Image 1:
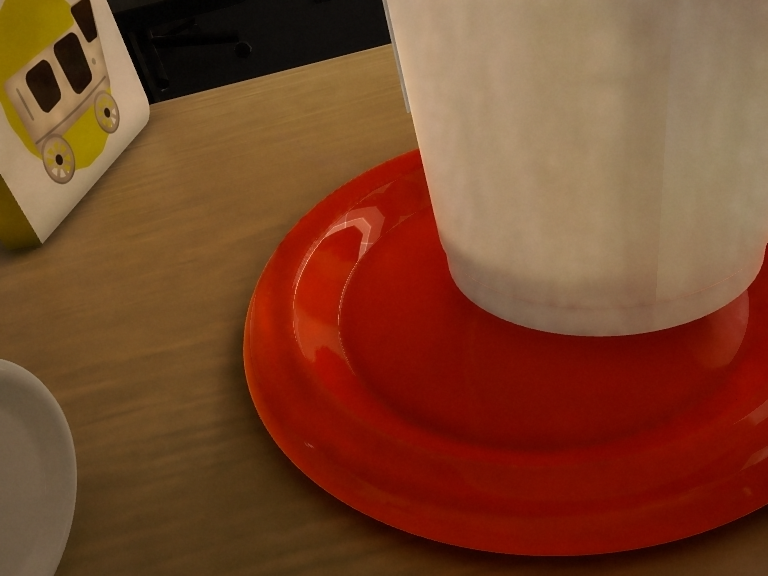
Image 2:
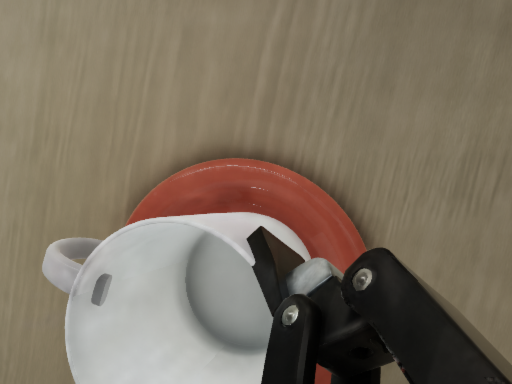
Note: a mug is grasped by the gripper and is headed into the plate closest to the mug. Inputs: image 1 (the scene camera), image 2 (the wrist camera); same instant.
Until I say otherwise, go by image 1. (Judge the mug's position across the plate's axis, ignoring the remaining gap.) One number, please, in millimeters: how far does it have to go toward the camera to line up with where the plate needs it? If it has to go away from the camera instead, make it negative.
-2.4 mm
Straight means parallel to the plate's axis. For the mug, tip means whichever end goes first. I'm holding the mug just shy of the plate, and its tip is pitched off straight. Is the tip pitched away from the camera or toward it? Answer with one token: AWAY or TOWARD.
TOWARD
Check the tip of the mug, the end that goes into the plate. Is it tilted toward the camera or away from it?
Toward the camera
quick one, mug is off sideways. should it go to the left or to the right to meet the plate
to the left
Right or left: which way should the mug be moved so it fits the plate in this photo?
left
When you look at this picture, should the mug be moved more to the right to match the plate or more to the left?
left
